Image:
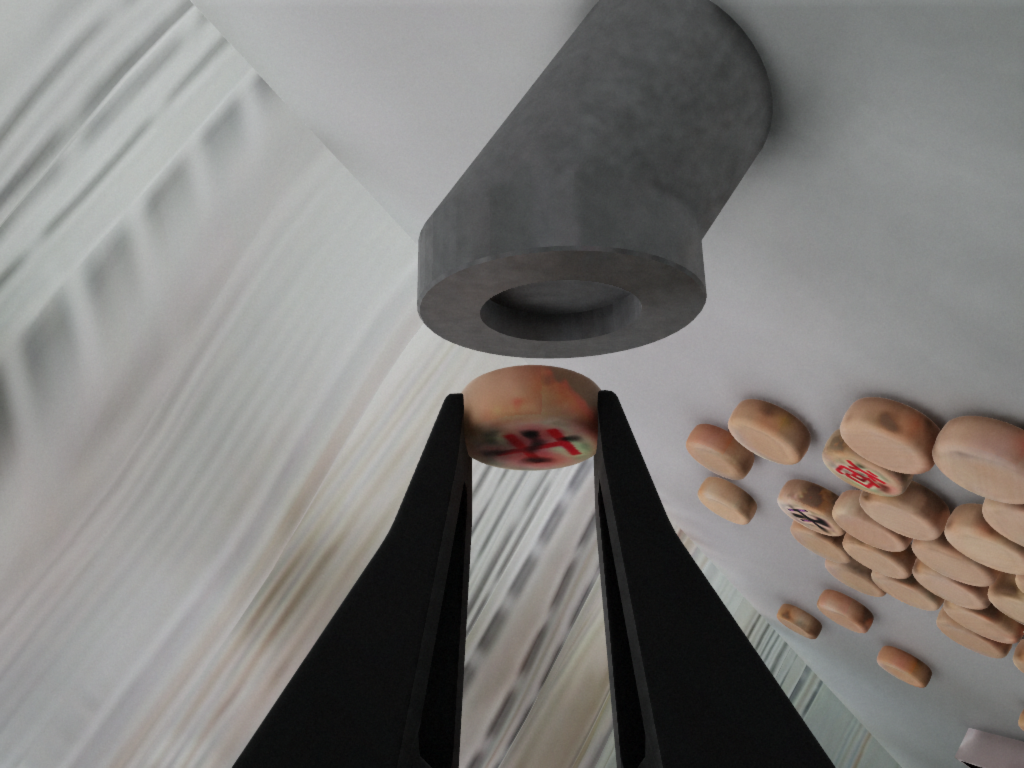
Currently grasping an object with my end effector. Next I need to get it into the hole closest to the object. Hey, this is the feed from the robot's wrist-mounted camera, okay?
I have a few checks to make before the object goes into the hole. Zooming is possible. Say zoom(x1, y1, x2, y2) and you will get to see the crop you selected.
zoom(270, 140, 700, 570)
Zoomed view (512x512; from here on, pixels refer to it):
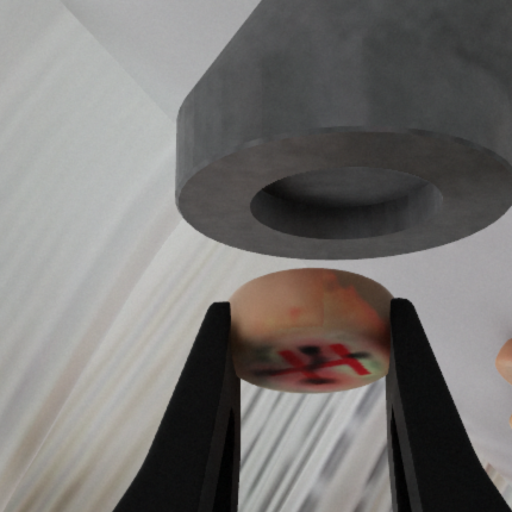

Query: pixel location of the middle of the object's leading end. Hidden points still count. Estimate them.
(310,303)

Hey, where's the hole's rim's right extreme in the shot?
(442,203)

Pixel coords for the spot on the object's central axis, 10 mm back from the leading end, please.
(311,364)

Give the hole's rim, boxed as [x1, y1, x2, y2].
[250, 167, 442, 239]

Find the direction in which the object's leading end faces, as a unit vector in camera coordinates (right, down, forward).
[0.00, -0.89, 0.45]

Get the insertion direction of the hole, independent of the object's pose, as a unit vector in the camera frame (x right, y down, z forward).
[-0.02, -0.96, 0.29]

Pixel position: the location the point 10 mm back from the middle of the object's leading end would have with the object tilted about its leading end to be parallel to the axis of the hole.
(312,367)

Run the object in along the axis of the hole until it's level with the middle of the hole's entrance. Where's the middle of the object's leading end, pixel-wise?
(308,199)

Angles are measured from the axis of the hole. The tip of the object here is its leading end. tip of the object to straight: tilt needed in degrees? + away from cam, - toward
-10°

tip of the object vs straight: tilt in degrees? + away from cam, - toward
+10°

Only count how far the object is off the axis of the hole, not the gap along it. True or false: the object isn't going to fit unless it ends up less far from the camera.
False

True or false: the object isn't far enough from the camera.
True

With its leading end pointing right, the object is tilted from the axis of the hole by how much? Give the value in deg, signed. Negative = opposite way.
0

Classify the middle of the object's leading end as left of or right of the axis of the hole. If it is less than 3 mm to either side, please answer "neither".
left

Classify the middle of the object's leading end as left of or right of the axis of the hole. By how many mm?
left, 5.9 mm
